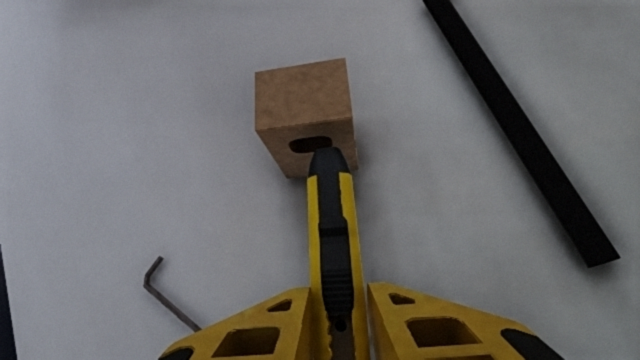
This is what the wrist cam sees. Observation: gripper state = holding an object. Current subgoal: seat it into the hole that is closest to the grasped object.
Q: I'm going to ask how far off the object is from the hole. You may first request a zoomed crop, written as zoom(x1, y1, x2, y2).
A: zoom(180, 50, 490, 360)
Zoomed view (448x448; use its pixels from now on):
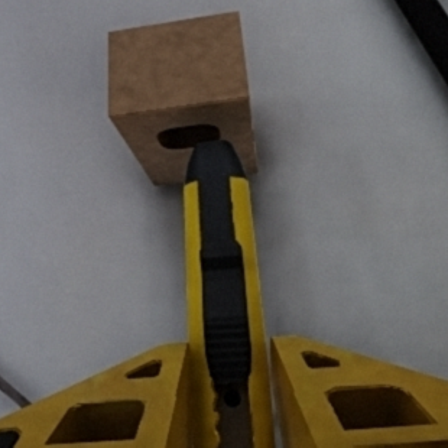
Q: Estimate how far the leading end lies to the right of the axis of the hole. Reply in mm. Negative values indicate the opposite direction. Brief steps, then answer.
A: Leading end at (213, 148), hole at (189, 137)
Gap along the axis ≈ 6.7 mm
Pushed straight in, it lands at (211, 122)
Its miss has a component of 23.3 px to the right
Scale that way ≈ 4.12 px/mm
Offset = 23.3 / 4.12 = 5.7 mm
Answer: 5.7
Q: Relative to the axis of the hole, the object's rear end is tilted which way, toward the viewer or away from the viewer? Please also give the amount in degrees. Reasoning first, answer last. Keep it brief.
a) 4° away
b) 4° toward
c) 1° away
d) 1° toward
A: If it were straight, the object would be seen about 64° from end-on
It's seen about 60° from end-on
Its rear end leans 64 - 60 = 4° toward the viewer, so its leading end points away from the viewer
Answer: b
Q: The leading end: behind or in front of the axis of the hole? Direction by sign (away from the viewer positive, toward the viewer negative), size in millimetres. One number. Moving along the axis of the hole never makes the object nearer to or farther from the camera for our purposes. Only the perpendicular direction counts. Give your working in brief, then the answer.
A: Leading end at (213, 148), hole at (189, 137)
Gap along the axis ≈ 6.7 mm
Pushed straight in, it lands at (211, 122)
Its miss has a component of 12.7 px toward the viewer
Scale that way ≈ 1.96 px/mm
Offset = 12.7 / 1.96 = 6.5 mm
Answer: -6.5
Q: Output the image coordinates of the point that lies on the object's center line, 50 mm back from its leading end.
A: (230, 378)
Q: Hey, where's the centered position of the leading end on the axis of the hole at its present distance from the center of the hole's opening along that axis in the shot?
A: (191, 161)
